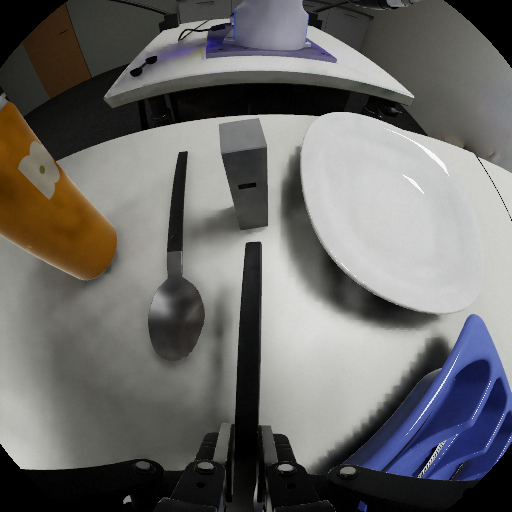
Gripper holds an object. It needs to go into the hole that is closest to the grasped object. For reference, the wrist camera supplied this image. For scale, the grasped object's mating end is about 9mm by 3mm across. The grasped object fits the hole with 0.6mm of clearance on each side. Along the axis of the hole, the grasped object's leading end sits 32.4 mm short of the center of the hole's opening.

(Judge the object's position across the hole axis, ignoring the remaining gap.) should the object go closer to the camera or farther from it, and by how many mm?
closer to the camera, 6.8 mm
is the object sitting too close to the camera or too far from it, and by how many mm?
too far from the camera, 6.8 mm
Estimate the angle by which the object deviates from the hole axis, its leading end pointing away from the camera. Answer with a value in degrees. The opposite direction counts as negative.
2
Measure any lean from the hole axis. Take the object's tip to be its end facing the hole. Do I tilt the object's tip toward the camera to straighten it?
Yes.
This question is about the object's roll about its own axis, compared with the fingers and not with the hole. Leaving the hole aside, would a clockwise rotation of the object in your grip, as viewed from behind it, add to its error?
No
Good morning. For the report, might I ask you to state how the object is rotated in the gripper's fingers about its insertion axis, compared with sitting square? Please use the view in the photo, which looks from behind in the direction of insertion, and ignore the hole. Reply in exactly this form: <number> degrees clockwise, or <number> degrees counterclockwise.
16 degrees counterclockwise
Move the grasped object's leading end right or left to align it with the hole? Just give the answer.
right
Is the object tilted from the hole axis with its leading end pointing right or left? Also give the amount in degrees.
10° right
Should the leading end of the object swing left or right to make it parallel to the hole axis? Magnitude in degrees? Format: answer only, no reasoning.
10° left
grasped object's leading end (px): x=253, y=242
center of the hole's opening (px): x=247, y=185
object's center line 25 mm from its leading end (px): x=251, y=288
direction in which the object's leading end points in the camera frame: [0.04, -0.92, 0.38]
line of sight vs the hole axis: 51°
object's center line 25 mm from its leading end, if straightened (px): x=261, y=288
